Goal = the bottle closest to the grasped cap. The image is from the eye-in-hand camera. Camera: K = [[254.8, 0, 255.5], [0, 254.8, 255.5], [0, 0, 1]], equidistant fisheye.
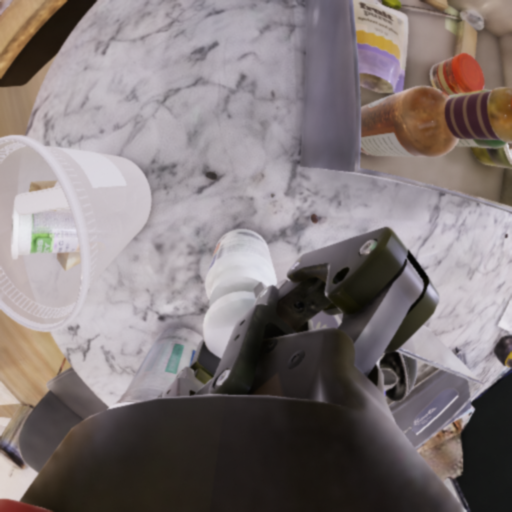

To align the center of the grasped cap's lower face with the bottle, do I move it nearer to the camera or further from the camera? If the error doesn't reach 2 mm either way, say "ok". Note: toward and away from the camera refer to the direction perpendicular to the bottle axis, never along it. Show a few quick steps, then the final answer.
Leading end at (241, 325), bottle at (241, 305)
Gap along the axis ≈ 10.3 mm
Pushed straight on, it lands at (241, 316)
Its miss has a component of 11.3 px further from the camera
Scale that way ≈ 1.29 px/mm
Offset = 11.3 / 1.29 = 8.8 mm
=> Nearer

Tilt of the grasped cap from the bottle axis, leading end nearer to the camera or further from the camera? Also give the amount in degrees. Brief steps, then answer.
Leading end at (241, 325)
10 mm back along its center line: (243, 333)
If it were straight, that would be at (241, 335)
The difference has a component of 1.5 px nearer to the camera
At about 1.32 px/mm, that's 1.5 / 1.32 = 1.1 mm
Its rear end leans asin(1.1 / 10) = 6° that way, so its leading end points further from the camera
=> Further, 6 degrees

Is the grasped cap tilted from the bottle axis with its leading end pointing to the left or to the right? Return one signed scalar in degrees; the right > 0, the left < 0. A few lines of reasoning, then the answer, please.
Leading end at (241, 325)
10 mm back along its center line: (243, 333)
If it were straight, that would be at (241, 335)
The difference has a component of 2.4 px to the right
At about 1.71 px/mm, that's 2.4 / 1.71 = 1.4 mm
Its rear end leans asin(1.4 / 10) = 8° that way, so its leading end points to the left
=> -8
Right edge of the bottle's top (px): (273, 305)
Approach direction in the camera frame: [-0.05, -0.35, 0.93]
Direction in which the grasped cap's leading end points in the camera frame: [-0.19, -0.24, 0.95]
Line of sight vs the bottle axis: 32 degrees
